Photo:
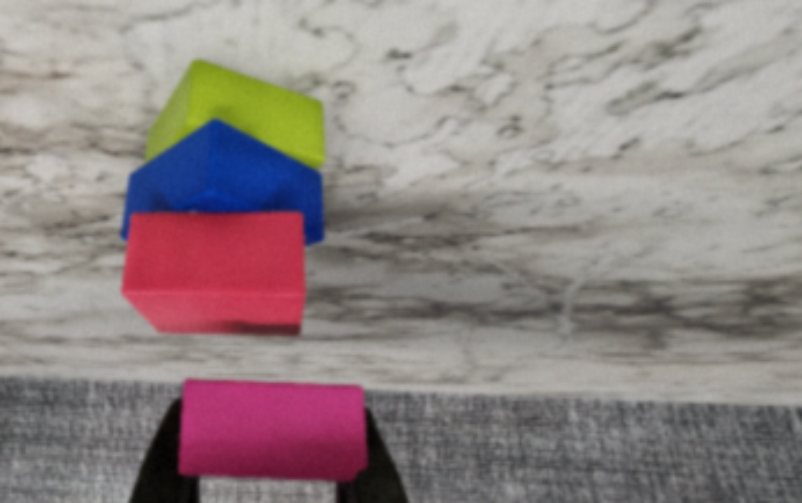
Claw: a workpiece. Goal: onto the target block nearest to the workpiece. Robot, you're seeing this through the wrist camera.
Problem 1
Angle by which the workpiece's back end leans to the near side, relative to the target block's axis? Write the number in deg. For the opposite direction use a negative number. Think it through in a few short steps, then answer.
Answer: If it were straight, the workpiece would be seen about 83° from end-on
It's seen about 87° from end-on
Its back end leans 87 - 83 = 4° to the far side, so its leading end points to the near side
Final answer: -4

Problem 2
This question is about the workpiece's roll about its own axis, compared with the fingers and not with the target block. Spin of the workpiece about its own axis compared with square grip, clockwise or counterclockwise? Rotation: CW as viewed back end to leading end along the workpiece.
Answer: clockwise

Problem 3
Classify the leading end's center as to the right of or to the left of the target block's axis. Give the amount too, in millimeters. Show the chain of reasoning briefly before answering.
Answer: Leading end at (267, 386), target block at (220, 318)
Gap along the axis ≈ 10.7 mm
Pushed straight on, it lands at (267, 330)
Its miss has a component of 47.7 px right
Scale that way ≈ 5.19 px/mm
Offset = 47.7 / 5.19 = 9.2 mm
Final answer: right, 9.2 mm

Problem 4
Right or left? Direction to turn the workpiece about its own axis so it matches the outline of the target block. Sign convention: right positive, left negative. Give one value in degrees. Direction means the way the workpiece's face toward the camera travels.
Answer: -6

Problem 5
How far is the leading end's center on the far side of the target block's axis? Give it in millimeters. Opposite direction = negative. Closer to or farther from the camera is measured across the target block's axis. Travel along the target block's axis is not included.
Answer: +8.7

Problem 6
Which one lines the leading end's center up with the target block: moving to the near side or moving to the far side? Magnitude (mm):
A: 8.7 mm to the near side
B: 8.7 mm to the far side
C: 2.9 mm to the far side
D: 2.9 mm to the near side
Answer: A

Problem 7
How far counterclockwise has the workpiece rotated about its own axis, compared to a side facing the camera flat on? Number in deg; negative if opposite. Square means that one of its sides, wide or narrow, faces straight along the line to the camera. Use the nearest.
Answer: -4

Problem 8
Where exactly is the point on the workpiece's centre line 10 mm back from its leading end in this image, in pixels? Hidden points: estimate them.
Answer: (266, 444)
